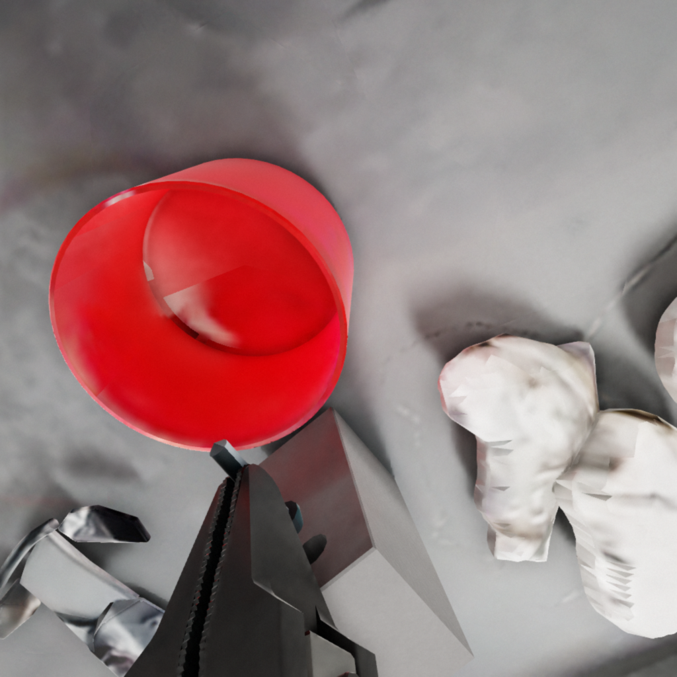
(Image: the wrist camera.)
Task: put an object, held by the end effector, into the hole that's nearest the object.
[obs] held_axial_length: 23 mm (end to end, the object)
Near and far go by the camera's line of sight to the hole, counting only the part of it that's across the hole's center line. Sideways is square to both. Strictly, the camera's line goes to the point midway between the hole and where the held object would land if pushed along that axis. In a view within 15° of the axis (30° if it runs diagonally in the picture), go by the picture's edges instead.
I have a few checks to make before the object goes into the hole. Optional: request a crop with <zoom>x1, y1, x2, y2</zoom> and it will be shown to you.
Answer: <zoom>130, 400, 360, 630</zoom>
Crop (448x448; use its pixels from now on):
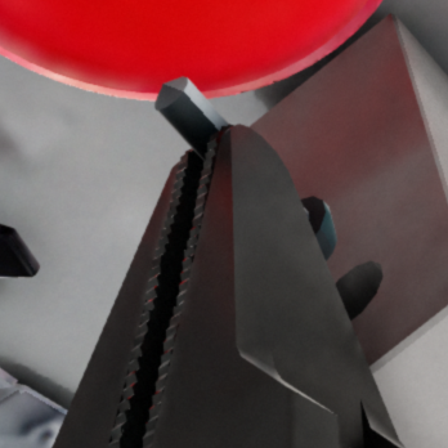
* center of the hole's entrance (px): (350, 295)
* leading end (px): (318, 254)
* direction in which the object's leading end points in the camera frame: [0.58, 0.75, 0.31]
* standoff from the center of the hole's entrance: 5.2 mm
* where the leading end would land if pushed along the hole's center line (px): (353, 292)
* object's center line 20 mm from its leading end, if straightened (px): (175, 101)
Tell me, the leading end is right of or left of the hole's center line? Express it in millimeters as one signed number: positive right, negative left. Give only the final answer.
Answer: 0.4
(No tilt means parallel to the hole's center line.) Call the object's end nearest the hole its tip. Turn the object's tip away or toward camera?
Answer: toward
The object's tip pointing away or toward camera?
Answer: away
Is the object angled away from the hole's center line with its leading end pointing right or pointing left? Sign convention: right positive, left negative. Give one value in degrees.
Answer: -0.8
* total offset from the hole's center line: 0.5 mm
